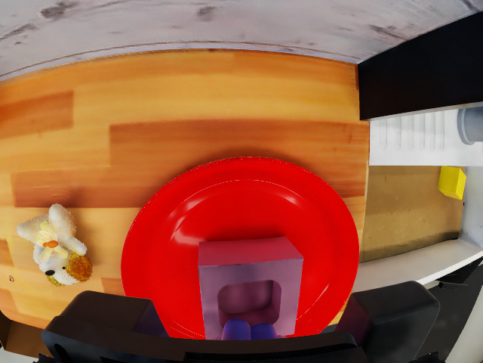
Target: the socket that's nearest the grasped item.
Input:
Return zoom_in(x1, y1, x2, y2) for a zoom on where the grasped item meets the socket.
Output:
zoom_in(170, 213, 320, 363)
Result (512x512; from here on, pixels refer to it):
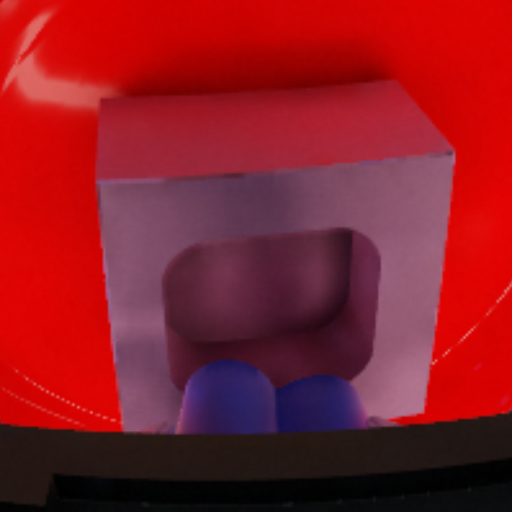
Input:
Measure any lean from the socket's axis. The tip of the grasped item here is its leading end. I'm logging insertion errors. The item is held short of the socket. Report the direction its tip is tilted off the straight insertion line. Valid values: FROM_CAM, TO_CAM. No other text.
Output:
FROM_CAM
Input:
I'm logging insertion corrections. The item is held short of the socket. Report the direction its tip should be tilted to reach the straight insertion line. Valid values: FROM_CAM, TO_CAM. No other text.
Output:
TO_CAM
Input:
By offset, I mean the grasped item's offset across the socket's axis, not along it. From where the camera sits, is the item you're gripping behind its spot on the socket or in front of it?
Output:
Behind
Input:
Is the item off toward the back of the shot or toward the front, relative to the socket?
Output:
Toward the back
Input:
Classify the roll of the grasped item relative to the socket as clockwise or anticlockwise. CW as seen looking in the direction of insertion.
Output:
clockwise
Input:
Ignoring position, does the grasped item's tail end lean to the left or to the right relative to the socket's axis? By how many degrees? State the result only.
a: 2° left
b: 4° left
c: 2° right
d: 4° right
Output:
b
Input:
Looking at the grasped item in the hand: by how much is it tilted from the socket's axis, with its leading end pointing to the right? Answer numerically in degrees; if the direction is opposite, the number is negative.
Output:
4
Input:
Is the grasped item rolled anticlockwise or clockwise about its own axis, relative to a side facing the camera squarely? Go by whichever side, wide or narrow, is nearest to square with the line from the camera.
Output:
clockwise
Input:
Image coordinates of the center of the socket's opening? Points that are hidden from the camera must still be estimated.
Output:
(273, 321)
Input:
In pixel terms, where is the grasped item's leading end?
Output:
(265, 444)
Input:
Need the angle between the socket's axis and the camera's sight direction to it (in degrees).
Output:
40°
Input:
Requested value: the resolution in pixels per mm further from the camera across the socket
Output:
3.9
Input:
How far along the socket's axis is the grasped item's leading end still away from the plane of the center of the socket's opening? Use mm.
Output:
8.9 mm
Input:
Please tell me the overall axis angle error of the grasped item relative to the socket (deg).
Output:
23°
